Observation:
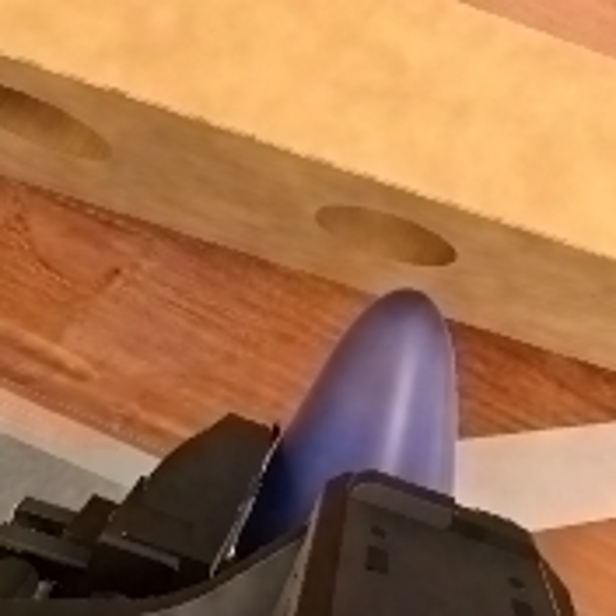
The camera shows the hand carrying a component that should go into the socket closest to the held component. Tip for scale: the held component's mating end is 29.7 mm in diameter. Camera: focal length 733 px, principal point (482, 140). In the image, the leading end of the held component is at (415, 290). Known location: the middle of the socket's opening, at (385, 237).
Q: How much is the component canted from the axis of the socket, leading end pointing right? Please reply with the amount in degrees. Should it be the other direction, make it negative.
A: -1.0
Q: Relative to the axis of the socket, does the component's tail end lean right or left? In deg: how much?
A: 1.0° right
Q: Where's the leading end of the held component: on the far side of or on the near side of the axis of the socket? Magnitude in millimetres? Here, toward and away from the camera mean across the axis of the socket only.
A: Hard to tell from this view: probably between 4.0 mm to the near side and 8.0 mm to the far side. I'd look again from closer, or from another side.
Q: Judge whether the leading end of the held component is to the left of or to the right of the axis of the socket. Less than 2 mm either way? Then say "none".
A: Right
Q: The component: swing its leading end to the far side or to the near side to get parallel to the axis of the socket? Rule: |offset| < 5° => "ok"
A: ok
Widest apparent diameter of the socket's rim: 149 px
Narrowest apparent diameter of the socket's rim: 43 px
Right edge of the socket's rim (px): (456, 259)
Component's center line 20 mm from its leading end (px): (389, 380)
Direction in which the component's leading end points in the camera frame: [0.23, -0.85, 0.47]
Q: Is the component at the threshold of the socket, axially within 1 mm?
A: No
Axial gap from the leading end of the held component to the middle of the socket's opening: 9.2 mm
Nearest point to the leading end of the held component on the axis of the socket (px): (372, 275)
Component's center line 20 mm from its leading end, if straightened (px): (387, 380)
